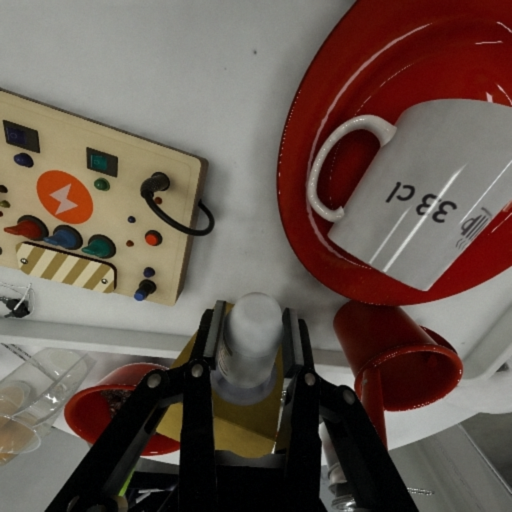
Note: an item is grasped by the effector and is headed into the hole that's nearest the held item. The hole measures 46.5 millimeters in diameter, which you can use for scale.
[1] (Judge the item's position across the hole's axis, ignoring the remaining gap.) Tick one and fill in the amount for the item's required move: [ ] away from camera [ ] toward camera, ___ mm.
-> Toward camera, 4 mm

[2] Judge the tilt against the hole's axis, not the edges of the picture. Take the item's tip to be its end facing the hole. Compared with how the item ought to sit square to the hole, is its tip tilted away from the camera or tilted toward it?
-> Away from the camera
